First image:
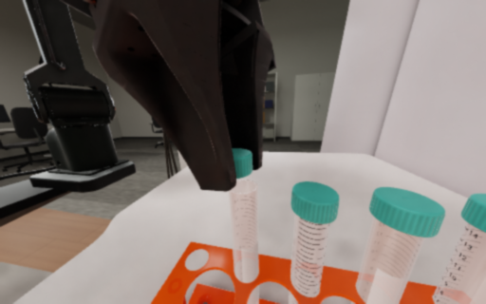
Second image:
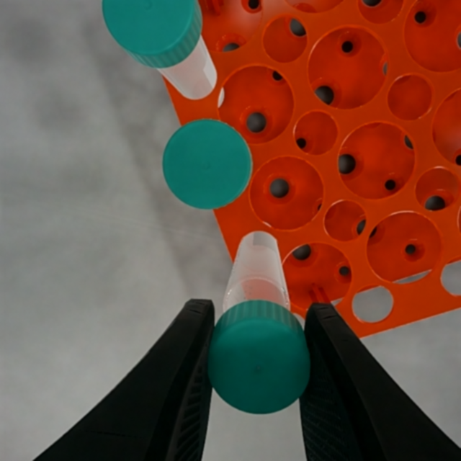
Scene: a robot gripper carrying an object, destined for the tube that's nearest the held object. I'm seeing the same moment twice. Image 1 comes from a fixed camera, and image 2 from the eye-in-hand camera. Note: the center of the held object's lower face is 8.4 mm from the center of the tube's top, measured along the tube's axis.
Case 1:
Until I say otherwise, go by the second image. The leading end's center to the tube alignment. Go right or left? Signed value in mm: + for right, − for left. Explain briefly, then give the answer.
Leading end at [258, 344], tube at [256, 307]
Gap along the axis ≈ 8.4 mm
Pushed straight on, it lands at [258, 328]
Its miss has a component of 2.3 px right
Scale that way ≈ 4.03 px/mm
Offset = 2.3 / 4.03 = 0.6 mm
=> -0.6

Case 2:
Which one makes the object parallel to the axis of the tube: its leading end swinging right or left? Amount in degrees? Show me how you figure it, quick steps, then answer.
Leading end at [258, 344]
10 mm back along its center line: [258, 367]
If it were straight, that would be at [258, 367]
The difference has a component of 0.2 px left
At about 5.0 px/mm, that's 0.2 / 5.0 = 0.0 mm
Its tail end leans asin(0.0 / 10) = 0° that way
=> 0°

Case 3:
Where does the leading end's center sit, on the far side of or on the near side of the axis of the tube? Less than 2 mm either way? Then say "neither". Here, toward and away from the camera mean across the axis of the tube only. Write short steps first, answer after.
The second image: leading end at [258, 344], tube at [256, 307]
The first image: leading end at [233, 170], tube at [243, 186]
Let g be the gap along the axis, d the offset away from the second image's camera, and s the offset to the right in the second image
s ≈ 0.6 mm
In the second image it looks 8.2 mm out along the axis: 0.36 g + 0.93 d - 0.01 s = 8.2
In the first image it looks 8.6 mm out along the axis: 0.87 g + 0.27 d - 0.41 s = 8.6
Solving: g = 8.4 mm, d = 5.6 mm
=> far side
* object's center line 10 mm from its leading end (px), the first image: [232, 153]
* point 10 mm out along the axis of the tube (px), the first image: [242, 169]
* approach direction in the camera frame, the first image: [0.03, 0.96, 0.27]
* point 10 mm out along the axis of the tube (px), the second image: [255, 323]
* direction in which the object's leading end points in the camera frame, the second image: [0.08, -0.16, 0.98]
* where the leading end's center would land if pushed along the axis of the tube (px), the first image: [234, 184]
